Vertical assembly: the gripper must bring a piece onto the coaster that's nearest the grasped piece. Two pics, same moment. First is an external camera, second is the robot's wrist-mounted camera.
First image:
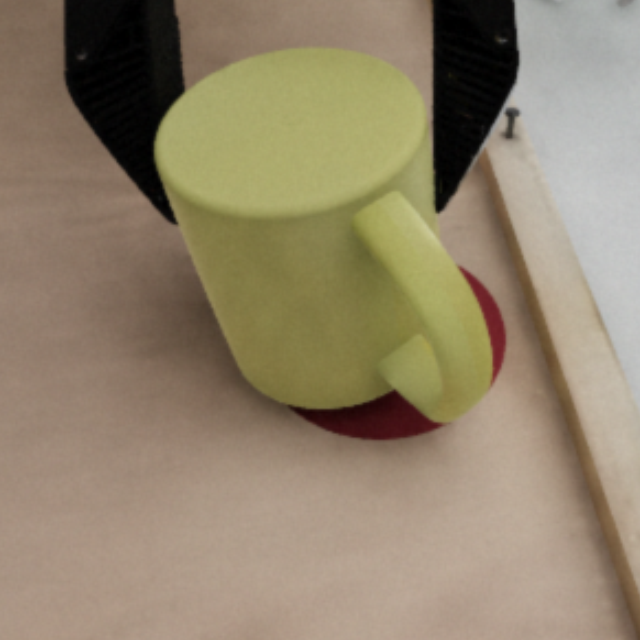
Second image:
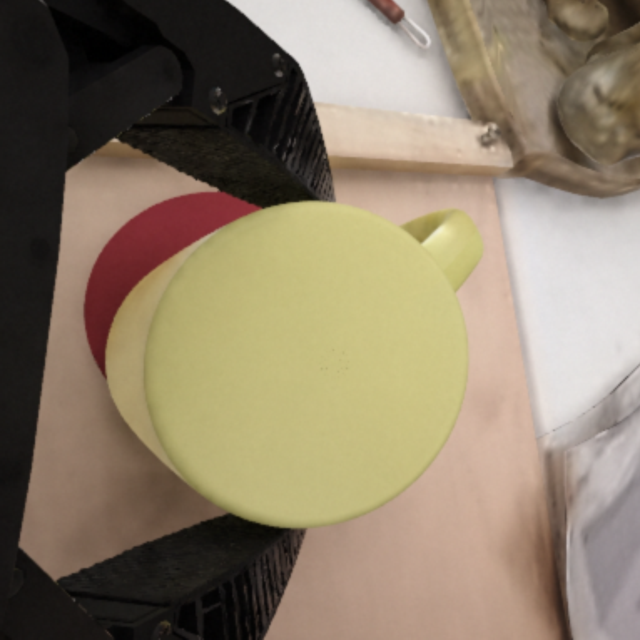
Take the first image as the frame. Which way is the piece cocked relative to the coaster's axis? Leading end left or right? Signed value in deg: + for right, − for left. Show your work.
Leading end at (340, 320)
50 mm back along its center line: (315, 225)
If it were straight, that would be at (334, 224)
The difference has a component of 18.4 px left
At about 3.08 px/mm, that's 18.4 / 3.08 = 6.0 mm
Its rear end leans asin(6.0 / 50) = 7° that way, so its leading end points right
=> +7

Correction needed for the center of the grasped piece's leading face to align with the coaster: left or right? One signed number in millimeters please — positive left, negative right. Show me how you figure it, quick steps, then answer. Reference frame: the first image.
Leading end at (340, 320), coaster at (385, 333)
Gap along the axis ≈ 7.4 mm
Pushed straight on, it lands at (340, 332)
Its miss has a component of 44.9 px left
Scale that way ≈ 2.68 px/mm
Offset = 44.9 / 2.68 = 16.8 mm
=> -16.8
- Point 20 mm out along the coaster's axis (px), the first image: (385, 299)
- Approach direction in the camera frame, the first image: [-0.11, 0.71, 0.70]
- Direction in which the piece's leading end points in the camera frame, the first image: [0.01, 0.70, 0.71]
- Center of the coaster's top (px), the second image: (234, 311)
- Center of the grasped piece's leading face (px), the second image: (236, 354)
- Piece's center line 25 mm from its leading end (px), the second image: (255, 357)
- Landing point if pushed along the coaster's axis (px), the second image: (230, 356)
